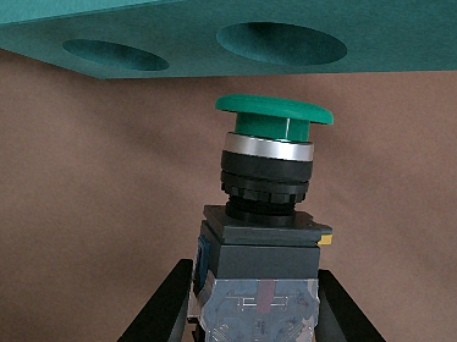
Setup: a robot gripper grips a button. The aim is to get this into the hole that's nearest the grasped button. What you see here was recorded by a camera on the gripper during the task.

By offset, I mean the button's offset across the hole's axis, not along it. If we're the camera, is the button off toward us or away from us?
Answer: away from us
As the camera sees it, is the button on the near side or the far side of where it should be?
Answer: the far side
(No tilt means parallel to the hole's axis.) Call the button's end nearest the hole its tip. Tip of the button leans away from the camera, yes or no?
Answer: No
